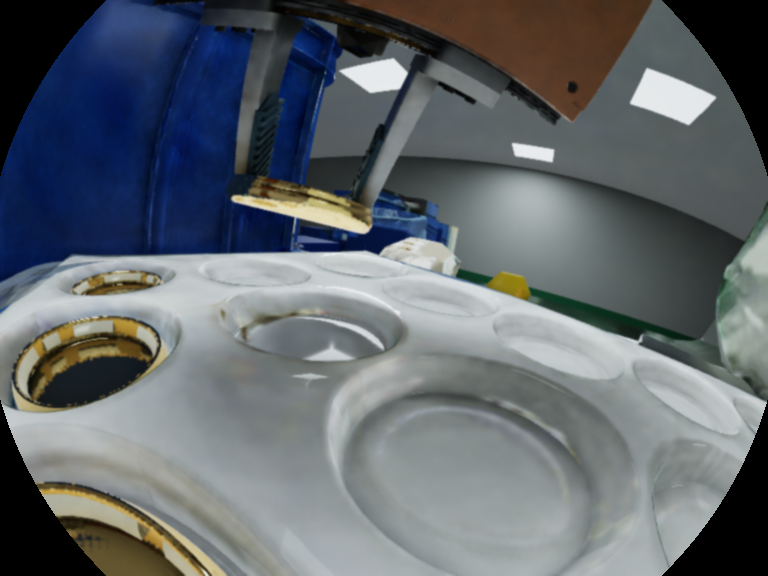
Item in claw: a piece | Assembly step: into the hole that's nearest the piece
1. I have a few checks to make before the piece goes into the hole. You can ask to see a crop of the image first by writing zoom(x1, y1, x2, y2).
zoom(10, 40, 440, 470)
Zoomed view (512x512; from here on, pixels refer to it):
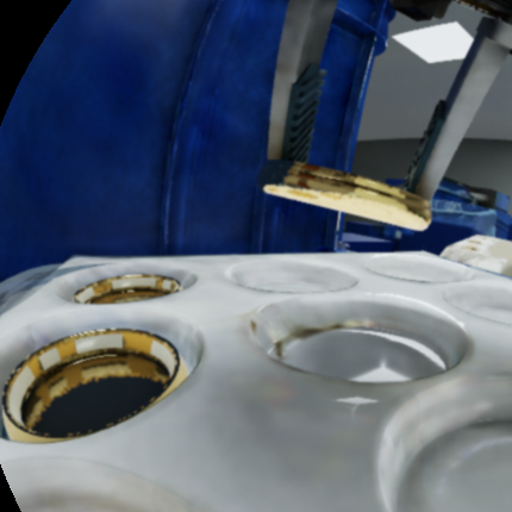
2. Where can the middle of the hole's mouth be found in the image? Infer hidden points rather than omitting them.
(361, 323)
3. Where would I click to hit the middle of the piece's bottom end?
(340, 209)
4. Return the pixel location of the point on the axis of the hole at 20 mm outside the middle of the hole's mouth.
(366, 271)
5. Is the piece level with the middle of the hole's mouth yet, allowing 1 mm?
no
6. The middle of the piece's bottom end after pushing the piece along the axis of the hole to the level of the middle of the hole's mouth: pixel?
(330, 314)
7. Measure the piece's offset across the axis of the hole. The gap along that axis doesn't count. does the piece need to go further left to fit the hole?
no
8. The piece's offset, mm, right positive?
-12.3 mm
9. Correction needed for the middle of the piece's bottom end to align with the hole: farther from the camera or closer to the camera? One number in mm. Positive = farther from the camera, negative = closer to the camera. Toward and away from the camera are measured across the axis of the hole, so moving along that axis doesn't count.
-7.8
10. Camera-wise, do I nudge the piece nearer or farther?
nearer
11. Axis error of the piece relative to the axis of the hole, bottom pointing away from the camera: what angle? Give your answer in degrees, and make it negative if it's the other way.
-1
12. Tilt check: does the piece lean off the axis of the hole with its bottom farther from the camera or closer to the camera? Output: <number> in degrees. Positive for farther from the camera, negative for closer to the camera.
-1
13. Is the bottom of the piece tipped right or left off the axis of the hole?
left
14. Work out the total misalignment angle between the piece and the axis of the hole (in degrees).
8°
